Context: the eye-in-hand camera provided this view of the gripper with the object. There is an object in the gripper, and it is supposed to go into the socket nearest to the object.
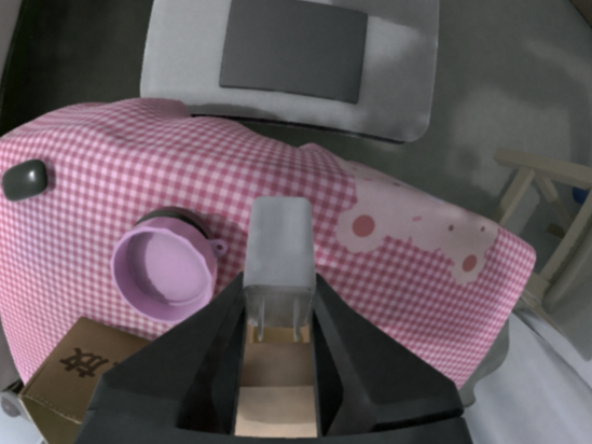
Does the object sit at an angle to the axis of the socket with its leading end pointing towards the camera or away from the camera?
away
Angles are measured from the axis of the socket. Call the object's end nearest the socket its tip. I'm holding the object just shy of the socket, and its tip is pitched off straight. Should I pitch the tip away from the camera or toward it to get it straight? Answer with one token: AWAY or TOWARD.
TOWARD
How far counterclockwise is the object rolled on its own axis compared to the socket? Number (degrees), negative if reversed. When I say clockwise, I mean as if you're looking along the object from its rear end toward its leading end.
-2
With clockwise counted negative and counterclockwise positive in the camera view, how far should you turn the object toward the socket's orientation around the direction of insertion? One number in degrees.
+2°
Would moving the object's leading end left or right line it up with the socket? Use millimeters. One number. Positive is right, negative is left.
-0.2
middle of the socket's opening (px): (278, 313)
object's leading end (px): (279, 286)
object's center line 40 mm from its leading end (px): (280, 235)
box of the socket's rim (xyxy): [247, 289, 311, 343]
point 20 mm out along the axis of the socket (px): (278, 279)
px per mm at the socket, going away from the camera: 1.1
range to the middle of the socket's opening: 15.1 cm
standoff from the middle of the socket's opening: 16.3 mm
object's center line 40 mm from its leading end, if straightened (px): (279, 207)
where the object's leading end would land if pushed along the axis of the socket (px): (278, 312)
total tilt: 30 degrees
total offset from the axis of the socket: 0.2 mm
